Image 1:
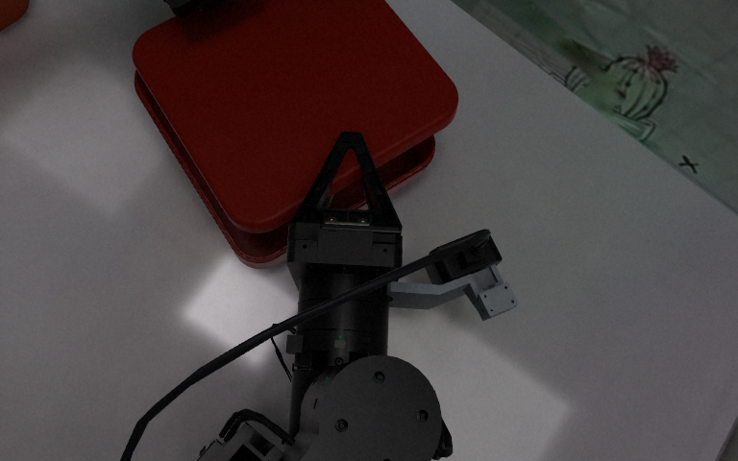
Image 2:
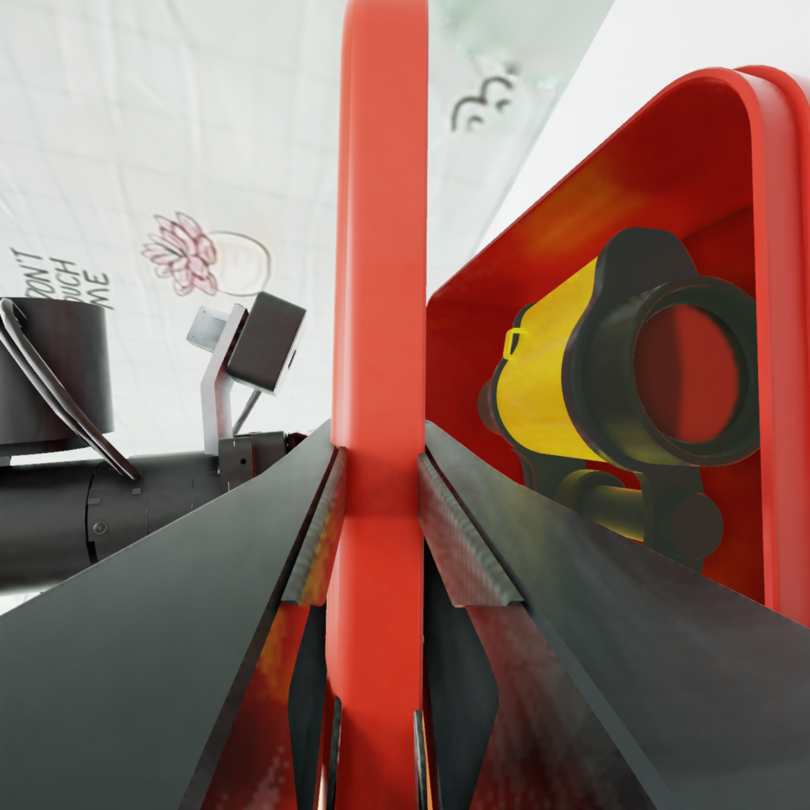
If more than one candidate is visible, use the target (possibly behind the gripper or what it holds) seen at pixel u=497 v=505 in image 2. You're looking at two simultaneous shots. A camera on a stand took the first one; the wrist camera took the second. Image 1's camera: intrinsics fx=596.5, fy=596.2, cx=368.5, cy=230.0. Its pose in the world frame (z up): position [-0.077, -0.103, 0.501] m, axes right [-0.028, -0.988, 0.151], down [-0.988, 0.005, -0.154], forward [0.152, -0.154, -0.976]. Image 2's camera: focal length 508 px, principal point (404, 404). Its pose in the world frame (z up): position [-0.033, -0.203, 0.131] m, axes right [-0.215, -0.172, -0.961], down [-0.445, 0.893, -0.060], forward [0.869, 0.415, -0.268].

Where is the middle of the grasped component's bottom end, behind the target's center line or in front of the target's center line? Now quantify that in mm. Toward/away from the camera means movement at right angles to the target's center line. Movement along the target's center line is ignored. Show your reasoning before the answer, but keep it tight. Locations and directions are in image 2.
Image 2: leading end at (406, 473), target at (497, 505)
Image 1: leading end at (294, 82), target at (289, 110)
Let g be the gap along the axis, d the offset away from image 2's camera, and s the offset downward in image 2
s ≈ -9.3 mm
In image 2 it looks 27.9 mm out along the axis: 0.9 g + 0.44 d + 0.01 s = 27.9
In image 1 it looks 2.2 mm across the axis (right is positive): -0.63 d - 0.78 s = 2.2
Solving: g = 27.2 mm, d = 8.0 mm
=> 8.0 mm behind
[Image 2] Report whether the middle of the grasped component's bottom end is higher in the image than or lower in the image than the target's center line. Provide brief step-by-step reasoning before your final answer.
Leading end at (406, 473), target at (497, 505)
Gap along the axis ≈ 27.2 mm
Pushed straight on, it lands at (485, 475)
Its miss has a component of 29.3 px toward the top of the picture
Scale that way ≈ 3.16 px/mm
Offset = 29.3 / 3.16 = 9.3 mm
=> higher
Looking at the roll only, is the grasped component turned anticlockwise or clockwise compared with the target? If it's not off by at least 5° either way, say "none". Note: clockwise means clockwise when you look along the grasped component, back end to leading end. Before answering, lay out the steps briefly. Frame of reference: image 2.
Across its leading end, its midline runs from (402, 779) to (410, 196)
Matched to the target, that would run from (402, 780) to (409, 197)
So it's rolled about 0°
=> none
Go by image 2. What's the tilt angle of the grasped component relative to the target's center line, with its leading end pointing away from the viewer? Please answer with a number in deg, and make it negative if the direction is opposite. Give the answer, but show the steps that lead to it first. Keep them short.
Leading end at (406, 473)
10 mm back along its center line: (374, 473)
If it were straight, that would be at (375, 473)
The difference has a component of 1.8 px away from the viewer
At about 0.7 px/mm, that's 1.8 / 0.7 = 2.6 mm
Its back end leans asin(2.6 / 10) = 15° that way, so its leading end points toward the viewer
=> -15
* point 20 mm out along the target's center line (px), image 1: (290, 101)
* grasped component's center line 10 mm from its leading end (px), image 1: (292, 73)
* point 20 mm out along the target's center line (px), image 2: (436, 504)
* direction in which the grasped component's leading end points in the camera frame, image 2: [1.00, 0.01, 0.02]
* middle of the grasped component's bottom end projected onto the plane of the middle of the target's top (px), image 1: (293, 96)
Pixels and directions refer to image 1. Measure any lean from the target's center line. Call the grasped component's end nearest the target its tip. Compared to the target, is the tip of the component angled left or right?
Right.
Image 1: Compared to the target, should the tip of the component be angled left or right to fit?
Left.
